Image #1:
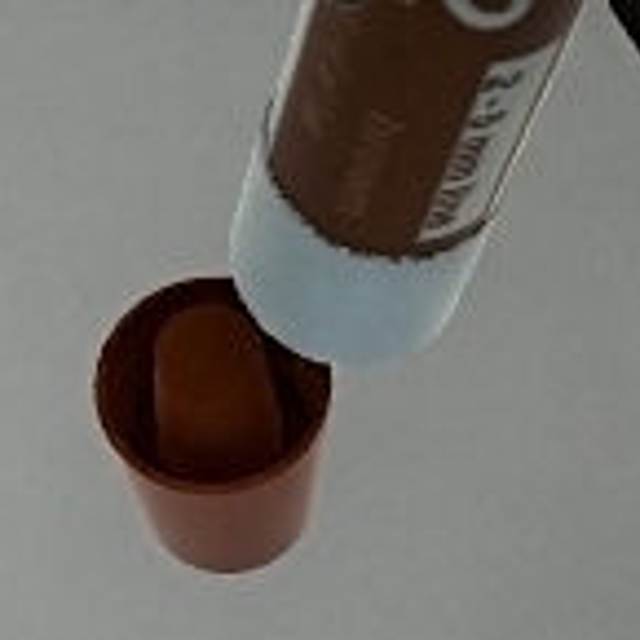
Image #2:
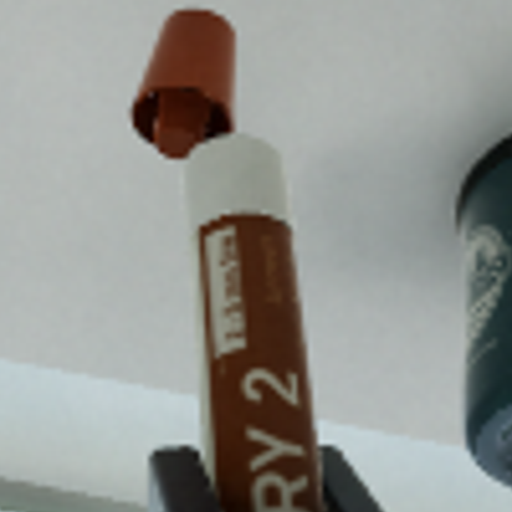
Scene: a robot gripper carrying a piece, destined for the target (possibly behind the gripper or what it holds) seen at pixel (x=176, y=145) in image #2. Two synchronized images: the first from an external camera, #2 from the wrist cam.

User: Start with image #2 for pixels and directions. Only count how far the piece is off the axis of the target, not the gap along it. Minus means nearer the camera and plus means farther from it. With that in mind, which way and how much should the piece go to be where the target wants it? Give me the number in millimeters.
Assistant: +4.6 mm

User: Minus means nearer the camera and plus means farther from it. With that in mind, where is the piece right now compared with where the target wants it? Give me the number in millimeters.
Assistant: -4.6 mm

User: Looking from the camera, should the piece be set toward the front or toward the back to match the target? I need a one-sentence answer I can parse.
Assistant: It should be set toward the back.

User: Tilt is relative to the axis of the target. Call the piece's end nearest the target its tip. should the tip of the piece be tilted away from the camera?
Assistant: no

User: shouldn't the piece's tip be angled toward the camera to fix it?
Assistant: yes

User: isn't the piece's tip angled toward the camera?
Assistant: no

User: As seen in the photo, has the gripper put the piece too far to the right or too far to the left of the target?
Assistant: It has put it too far to the right.

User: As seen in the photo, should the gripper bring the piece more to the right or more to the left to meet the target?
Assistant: It should bring it more to the left.

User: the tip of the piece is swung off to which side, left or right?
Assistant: left

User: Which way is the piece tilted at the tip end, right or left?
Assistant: Left

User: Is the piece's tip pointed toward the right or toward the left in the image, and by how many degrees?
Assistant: Toward the left, 11.4°
